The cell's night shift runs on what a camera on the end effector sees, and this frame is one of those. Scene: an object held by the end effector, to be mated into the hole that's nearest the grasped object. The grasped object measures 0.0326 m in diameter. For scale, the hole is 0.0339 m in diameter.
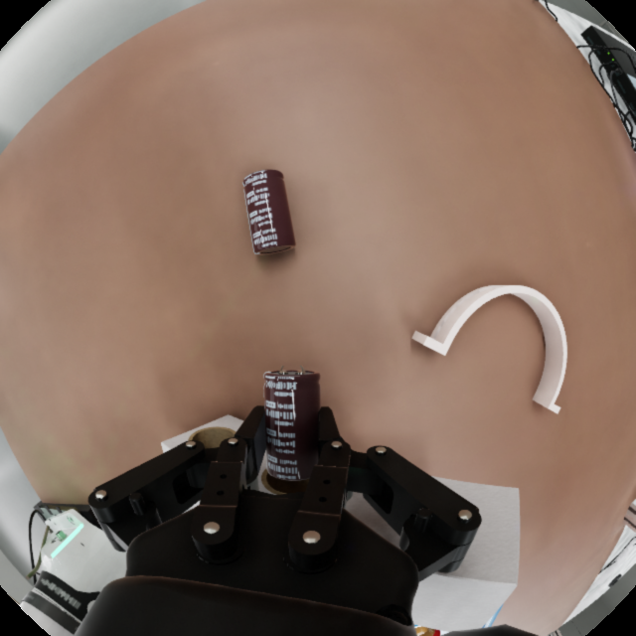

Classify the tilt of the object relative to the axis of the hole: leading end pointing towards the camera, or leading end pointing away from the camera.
Towards
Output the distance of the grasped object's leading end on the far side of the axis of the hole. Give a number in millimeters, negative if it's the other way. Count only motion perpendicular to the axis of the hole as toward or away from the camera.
-0.1
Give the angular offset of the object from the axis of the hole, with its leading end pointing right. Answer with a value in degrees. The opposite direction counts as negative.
-1.4
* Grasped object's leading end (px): (294,470)
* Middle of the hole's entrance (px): (294,476)
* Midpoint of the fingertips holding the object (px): (293,423)
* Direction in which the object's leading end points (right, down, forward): [0.01, 1.00, -0.10]
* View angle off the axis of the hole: 52.3°
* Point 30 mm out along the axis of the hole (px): (291,435)
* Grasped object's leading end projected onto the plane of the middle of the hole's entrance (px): (294,476)
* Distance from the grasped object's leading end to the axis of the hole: 0.2 mm
